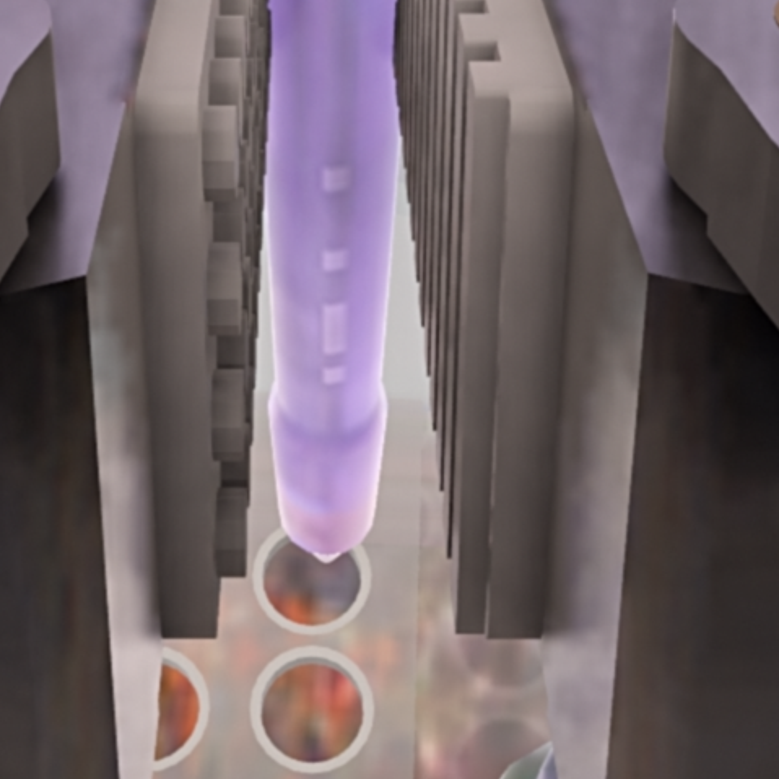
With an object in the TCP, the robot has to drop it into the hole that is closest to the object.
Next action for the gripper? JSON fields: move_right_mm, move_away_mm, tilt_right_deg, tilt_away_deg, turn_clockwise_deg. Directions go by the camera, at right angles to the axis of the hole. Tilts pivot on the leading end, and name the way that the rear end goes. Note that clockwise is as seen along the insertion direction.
{"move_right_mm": -1.7, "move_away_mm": -1.9, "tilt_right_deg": -1, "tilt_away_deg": 1, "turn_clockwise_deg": 0}
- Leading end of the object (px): (326, 556)
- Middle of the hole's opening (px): (311, 575)
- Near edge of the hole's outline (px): (313, 625)
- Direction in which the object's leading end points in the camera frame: [0.02, 0.56, 0.83]

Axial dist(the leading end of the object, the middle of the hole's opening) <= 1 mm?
Yes
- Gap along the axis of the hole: 0.7 mm
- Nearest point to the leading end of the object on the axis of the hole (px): (311, 573)
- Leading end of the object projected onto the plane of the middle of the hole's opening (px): (326, 559)
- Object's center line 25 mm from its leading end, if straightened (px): (324, 472)
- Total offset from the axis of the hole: 2.6 mm
